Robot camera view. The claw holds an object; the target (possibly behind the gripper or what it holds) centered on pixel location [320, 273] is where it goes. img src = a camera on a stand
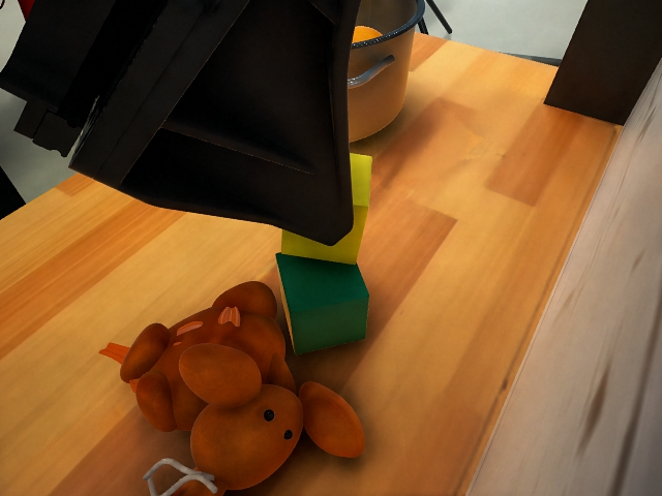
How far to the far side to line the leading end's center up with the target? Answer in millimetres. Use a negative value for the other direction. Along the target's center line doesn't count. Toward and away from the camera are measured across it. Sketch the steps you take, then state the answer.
Leading end at (322, 232), target at (320, 273)
Gap along the axis ≈ 3.1 mm
Pushed straight on, it lands at (322, 238)
Its miss has a component of 34.7 px to the far side
Scale that way ≈ 1.93 px/mm
Offset = 34.7 / 1.93 = 18.0 mm
So: -18.0
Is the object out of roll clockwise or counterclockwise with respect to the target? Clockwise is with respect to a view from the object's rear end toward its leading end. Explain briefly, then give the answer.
Across its leading end, its midline runs from (286, 227) to (358, 238)
Matched to the target, that would run from (287, 236) to (356, 229)
So it's rolled about 20° clockwise
So: Clockwise
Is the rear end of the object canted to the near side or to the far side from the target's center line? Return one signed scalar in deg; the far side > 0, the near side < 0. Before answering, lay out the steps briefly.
Leading end at (322, 232)
10 mm back along its center line: (325, 214)
If it were straight, that would be at (321, 214)
The difference has a component of 0.2 px to the far side
At about 1.81 px/mm, that's 0.2 / 1.81 = 0.1 mm
Its rear end leans asin(0.1 / 10) = 1° that way, so its leading end points to the near side
So: +1
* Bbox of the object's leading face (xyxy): [280, 203, 360, 265]
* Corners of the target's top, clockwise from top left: (274, 252), (347, 238), (370, 295), (289, 313)
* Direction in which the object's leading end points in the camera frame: [-0.11, 0.68, 0.72]
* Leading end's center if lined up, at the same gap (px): (320, 267)
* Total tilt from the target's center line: 7°
